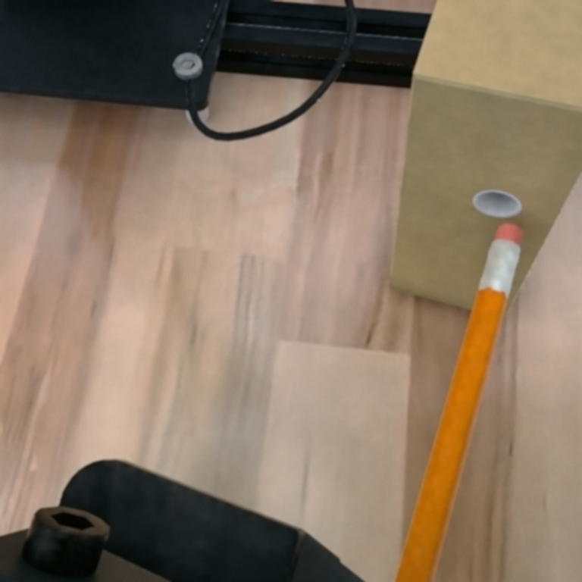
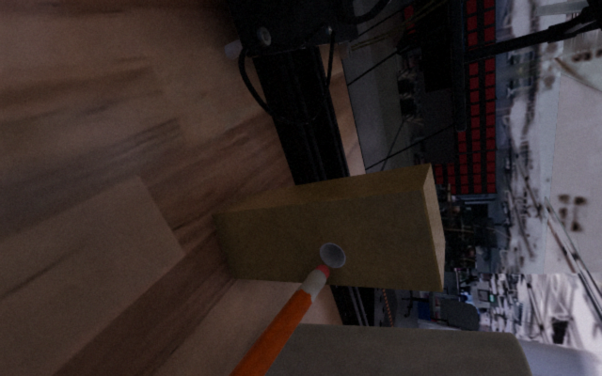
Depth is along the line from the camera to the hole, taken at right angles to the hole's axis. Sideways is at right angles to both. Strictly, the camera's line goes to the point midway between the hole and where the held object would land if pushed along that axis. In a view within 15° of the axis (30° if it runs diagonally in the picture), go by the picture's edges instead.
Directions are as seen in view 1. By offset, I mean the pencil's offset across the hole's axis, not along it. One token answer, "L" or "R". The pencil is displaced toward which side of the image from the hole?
R
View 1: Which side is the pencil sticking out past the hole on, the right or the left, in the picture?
right
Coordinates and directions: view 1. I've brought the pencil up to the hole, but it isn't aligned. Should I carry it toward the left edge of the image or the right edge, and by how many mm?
The left edge, 4.6 mm
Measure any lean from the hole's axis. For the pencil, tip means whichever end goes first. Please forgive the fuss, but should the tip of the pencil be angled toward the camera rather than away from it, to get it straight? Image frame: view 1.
Yes
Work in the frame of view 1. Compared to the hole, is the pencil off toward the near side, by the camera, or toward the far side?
Toward the far side, 4.3 mm.
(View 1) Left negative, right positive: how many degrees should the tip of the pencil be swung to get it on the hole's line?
-2°
